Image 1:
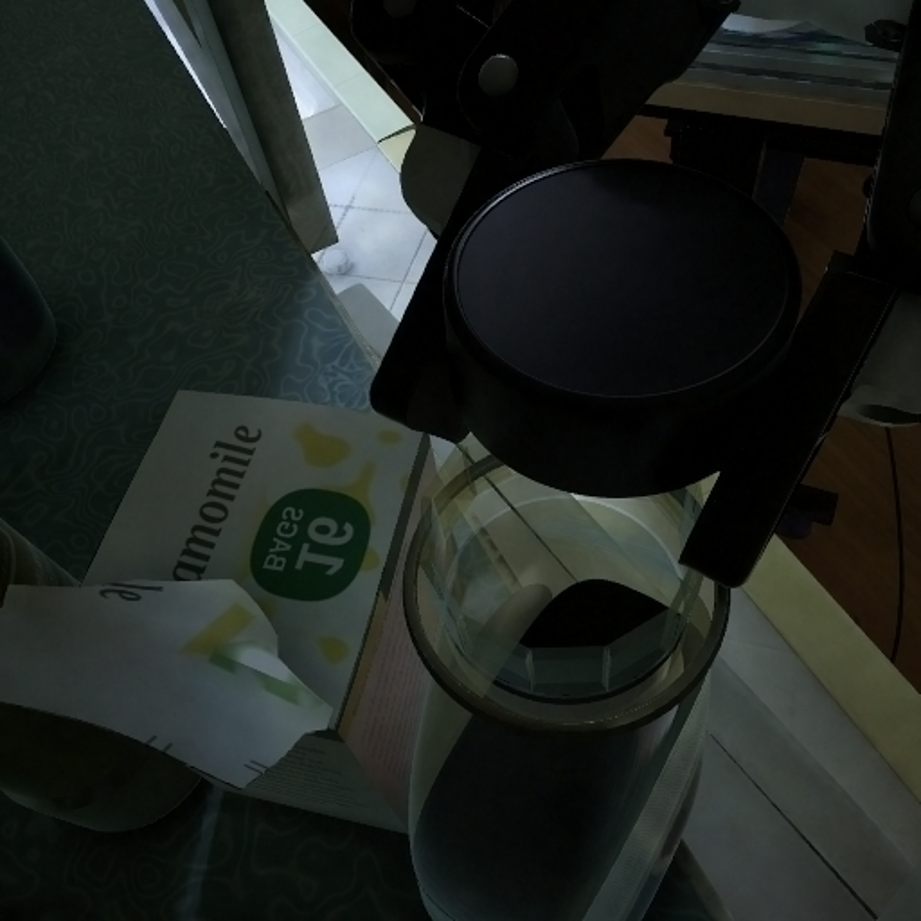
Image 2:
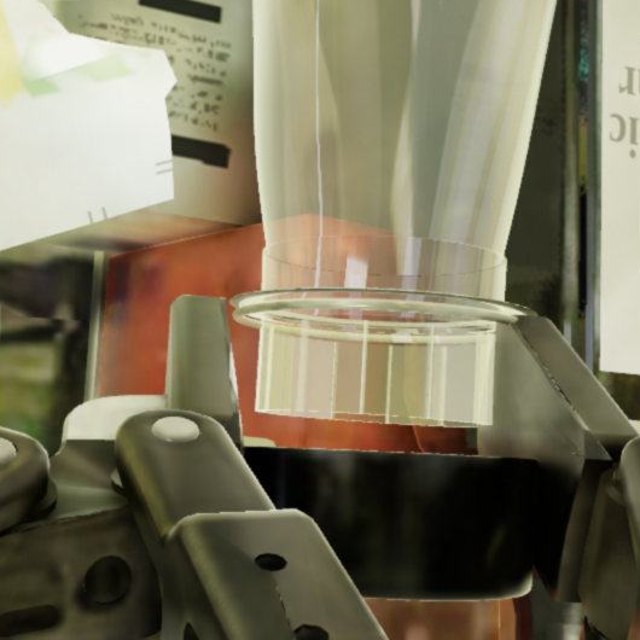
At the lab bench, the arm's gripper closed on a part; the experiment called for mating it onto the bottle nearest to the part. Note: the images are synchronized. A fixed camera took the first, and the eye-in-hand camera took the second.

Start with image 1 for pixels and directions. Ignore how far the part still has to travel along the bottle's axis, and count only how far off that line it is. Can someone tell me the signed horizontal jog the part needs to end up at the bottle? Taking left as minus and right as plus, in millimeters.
-6 mm

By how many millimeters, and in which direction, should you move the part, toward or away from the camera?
20 mm toward the camera

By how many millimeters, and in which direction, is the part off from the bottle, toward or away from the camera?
20 mm away from the camera
